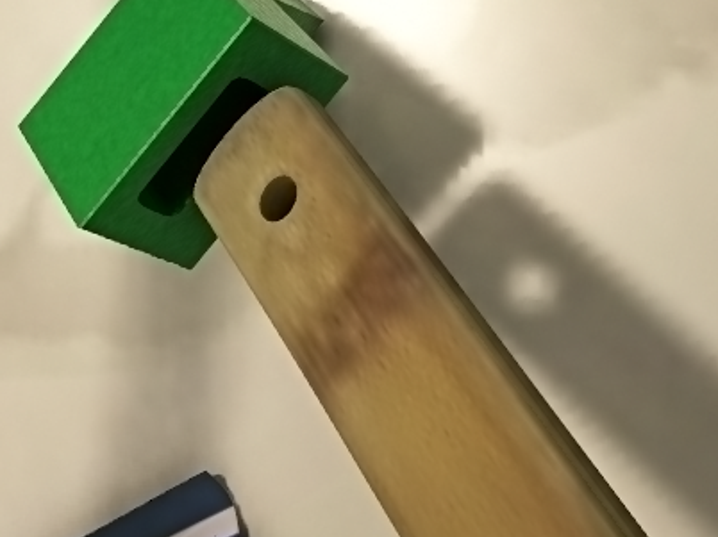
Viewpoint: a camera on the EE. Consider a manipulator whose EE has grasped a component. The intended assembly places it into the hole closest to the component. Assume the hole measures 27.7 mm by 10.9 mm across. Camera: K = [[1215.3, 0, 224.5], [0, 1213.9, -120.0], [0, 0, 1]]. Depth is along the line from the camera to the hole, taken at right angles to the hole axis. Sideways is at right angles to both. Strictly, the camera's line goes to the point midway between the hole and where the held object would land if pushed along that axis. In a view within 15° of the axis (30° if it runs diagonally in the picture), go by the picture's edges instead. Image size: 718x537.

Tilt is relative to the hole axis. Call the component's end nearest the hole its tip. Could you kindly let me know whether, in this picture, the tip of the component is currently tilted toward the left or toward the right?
The tip is tilted toward the right.
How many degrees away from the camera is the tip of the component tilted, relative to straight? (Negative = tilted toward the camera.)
5°
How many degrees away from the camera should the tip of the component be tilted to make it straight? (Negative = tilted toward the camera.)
-5°
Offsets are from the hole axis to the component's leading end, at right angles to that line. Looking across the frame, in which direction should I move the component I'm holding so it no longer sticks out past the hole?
To the left.
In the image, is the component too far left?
No
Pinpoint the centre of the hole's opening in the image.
(205, 148)
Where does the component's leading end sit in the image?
(244, 135)
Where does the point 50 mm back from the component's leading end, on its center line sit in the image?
(396, 357)
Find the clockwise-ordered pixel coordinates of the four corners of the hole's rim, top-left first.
(237, 73), (276, 95), (174, 219), (132, 202)
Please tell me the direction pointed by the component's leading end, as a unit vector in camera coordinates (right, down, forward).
[-0.39, -0.41, 0.82]
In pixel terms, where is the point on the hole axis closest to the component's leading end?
(212, 157)
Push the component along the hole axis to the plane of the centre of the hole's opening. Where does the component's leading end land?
(236, 126)
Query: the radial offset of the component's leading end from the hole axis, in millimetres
6.3 mm
